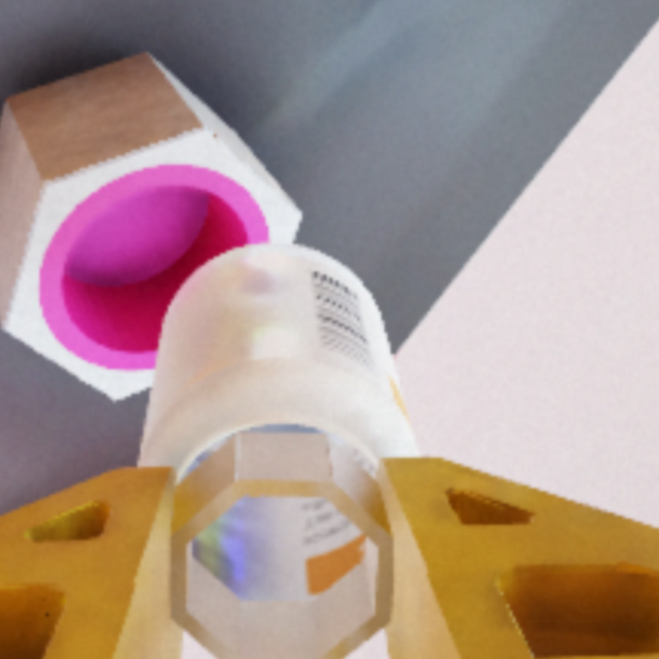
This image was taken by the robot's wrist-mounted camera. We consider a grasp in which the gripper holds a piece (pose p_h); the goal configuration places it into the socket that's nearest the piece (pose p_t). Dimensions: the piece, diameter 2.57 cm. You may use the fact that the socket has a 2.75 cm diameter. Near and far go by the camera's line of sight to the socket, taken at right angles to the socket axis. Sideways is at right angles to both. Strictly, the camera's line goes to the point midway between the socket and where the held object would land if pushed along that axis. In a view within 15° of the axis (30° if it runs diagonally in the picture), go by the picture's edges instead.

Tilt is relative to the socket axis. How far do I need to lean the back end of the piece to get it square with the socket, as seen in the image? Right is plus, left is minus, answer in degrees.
13.7°

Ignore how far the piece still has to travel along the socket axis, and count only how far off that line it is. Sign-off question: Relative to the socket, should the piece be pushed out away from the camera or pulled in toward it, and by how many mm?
Out away from the camera, 5.9 mm

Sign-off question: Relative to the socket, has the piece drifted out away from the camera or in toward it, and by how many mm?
In toward the camera, 5.9 mm

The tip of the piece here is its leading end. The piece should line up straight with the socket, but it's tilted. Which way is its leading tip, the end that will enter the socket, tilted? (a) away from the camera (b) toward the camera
a

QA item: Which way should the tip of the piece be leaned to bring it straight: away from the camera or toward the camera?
The tip should be leaned 20.1° toward the camera.

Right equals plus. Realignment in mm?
-7.7 mm
